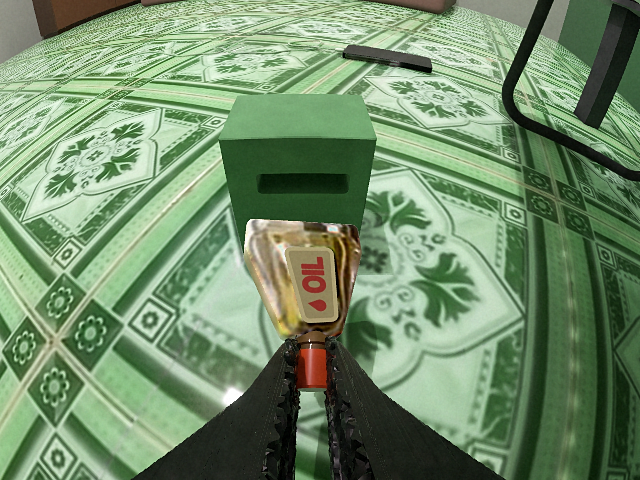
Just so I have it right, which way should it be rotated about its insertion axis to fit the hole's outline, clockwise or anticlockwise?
Anticlockwise
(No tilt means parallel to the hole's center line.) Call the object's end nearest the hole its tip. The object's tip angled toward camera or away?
toward
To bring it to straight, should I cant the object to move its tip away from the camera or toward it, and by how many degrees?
Tip away from the camera, 6.8°
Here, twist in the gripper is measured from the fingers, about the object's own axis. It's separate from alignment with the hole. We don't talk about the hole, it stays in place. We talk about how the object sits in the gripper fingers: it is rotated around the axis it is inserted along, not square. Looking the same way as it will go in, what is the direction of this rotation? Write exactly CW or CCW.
CW
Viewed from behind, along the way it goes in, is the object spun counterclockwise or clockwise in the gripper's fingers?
clockwise
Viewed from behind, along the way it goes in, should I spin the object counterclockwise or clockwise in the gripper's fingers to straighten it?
counterclockwise
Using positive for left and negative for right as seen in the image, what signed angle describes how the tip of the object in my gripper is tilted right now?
4.7°
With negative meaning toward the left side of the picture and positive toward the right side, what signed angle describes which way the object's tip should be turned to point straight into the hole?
+4.7°
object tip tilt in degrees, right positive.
-4.7
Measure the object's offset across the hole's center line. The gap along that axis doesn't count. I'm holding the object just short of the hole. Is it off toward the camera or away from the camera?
It's off toward the camera.
